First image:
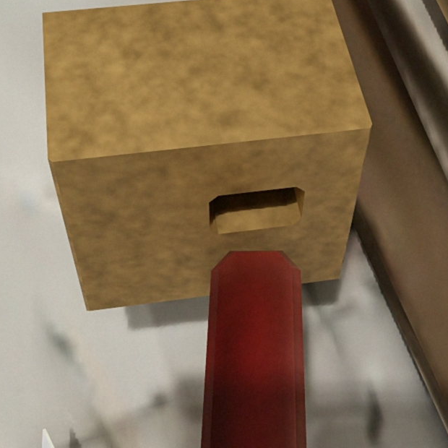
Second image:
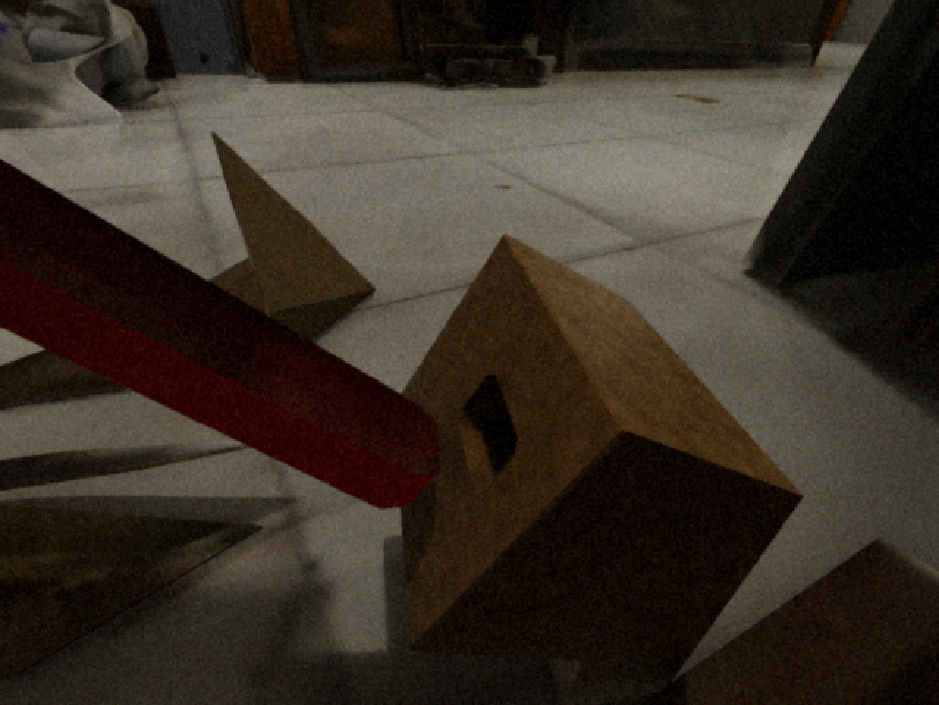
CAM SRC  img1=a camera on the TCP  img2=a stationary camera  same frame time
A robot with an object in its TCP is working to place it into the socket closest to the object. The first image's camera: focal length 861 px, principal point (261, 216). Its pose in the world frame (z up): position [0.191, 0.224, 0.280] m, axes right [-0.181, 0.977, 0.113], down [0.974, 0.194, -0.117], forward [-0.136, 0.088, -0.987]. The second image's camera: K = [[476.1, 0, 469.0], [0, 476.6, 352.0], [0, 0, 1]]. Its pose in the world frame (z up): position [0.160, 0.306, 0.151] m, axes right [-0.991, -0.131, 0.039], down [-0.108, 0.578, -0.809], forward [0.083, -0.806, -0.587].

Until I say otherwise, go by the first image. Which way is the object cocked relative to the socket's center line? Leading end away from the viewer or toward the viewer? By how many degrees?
9° away
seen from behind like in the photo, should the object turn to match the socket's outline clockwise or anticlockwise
clockwise
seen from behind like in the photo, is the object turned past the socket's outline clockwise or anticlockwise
anticlockwise
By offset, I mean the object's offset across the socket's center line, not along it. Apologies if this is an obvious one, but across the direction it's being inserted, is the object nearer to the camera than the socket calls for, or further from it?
further
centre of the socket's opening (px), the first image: (256, 211)
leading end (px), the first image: (256, 264)
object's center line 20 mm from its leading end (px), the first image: (255, 332)
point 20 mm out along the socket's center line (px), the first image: (271, 284)
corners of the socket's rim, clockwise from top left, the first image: (208, 196), (305, 185), (300, 224), (209, 235)
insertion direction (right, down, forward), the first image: [-0.17, -0.80, 0.57]
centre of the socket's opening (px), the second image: (484, 429)
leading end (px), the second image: (425, 467)
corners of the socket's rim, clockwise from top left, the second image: (492, 367), (521, 446), (475, 500), (456, 417)
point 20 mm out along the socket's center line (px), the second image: (391, 400)
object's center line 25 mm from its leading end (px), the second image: (314, 407)
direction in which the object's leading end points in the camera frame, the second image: [0.79, 0.52, 0.33]
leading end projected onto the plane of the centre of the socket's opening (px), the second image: (448, 473)
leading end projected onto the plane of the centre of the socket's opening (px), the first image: (252, 245)
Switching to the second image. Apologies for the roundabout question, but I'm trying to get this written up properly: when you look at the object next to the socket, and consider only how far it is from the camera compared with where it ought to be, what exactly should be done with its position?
Move it closer to the camera
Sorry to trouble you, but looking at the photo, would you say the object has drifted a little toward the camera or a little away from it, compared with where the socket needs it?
away
